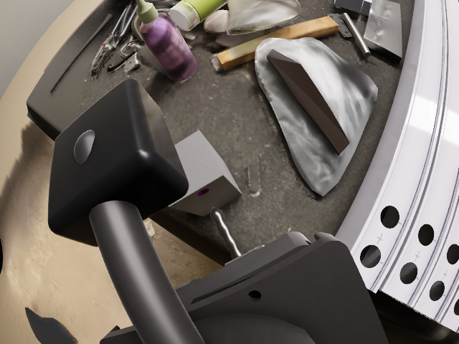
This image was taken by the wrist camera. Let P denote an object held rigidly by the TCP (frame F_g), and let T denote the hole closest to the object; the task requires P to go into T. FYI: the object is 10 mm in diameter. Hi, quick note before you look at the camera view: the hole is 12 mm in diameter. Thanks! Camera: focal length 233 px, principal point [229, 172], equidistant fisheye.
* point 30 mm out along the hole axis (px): [219, 225]
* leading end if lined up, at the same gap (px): [210, 207]
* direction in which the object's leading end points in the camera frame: [-0.46, -0.81, 0.36]
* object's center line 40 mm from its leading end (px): [236, 252]
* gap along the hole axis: 13.9 mm
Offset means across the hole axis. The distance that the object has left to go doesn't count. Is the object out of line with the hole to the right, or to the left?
right
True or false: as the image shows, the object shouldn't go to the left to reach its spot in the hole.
False
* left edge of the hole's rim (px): [196, 195]
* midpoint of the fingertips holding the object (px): [249, 275]
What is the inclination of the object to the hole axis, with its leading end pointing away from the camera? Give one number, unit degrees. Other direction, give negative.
+1
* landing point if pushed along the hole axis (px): [204, 191]
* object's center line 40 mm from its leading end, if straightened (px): [236, 252]
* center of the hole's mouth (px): [202, 192]
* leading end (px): [212, 206]
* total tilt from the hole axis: 1°
